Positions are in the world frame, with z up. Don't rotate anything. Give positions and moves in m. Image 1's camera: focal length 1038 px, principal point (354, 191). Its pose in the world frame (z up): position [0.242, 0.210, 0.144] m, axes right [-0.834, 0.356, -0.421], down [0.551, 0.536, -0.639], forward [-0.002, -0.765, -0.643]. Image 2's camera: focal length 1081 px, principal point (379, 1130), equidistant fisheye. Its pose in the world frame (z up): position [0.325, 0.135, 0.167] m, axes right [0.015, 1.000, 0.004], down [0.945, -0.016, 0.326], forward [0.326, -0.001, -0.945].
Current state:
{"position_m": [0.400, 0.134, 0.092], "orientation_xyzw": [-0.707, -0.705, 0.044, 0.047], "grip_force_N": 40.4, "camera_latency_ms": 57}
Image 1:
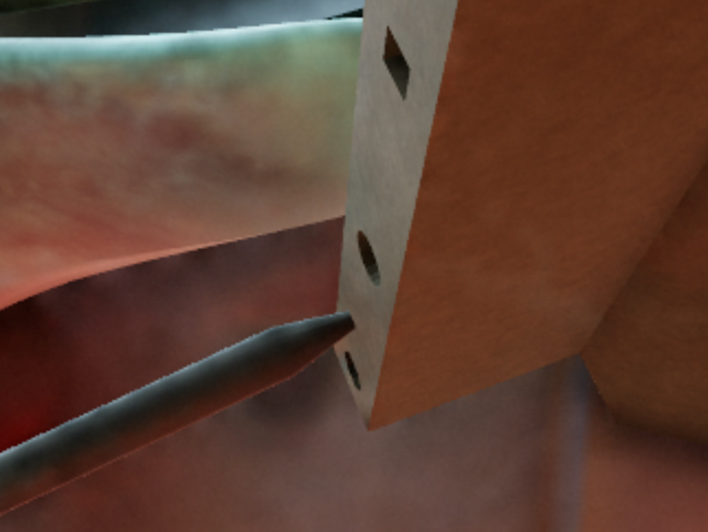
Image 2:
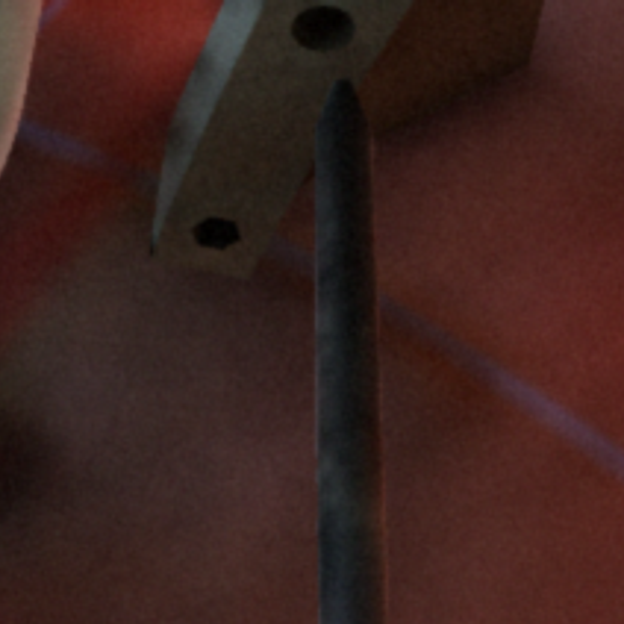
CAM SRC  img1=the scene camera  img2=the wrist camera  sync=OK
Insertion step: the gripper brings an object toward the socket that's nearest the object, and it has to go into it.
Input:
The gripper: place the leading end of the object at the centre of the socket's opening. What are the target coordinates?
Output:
[0.395, 0.132, 0.096]

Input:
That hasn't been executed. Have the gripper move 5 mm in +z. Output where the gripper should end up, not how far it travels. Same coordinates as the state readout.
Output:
[0.400, 0.134, 0.097]
